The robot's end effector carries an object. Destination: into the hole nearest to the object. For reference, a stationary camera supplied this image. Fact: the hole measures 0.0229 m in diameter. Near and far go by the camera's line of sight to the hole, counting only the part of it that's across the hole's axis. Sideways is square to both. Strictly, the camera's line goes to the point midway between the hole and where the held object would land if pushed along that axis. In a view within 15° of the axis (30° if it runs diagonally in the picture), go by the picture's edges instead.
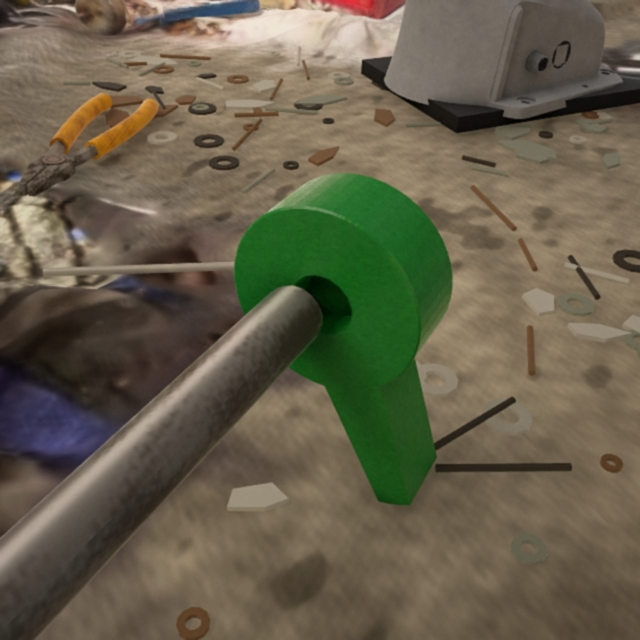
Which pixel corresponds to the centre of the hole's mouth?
(321, 305)

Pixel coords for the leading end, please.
(297, 310)

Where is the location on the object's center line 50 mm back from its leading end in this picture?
(211, 396)

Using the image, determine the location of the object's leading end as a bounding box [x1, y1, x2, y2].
[272, 284, 323, 335]

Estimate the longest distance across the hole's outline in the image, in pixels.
69 px

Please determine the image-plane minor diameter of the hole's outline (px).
50 px

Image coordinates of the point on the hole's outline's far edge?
(304, 322)

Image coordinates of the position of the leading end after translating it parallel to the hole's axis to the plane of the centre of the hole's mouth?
(298, 309)

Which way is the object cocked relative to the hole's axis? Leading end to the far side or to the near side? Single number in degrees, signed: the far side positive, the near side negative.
-1

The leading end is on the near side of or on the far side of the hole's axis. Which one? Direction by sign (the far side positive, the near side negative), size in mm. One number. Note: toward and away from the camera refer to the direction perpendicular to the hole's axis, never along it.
9

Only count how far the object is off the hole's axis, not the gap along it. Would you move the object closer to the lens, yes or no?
Yes

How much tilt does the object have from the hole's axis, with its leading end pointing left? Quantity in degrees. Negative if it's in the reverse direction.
0

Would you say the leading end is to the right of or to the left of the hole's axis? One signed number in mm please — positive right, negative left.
-5

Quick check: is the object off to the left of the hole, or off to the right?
It's off to the left.
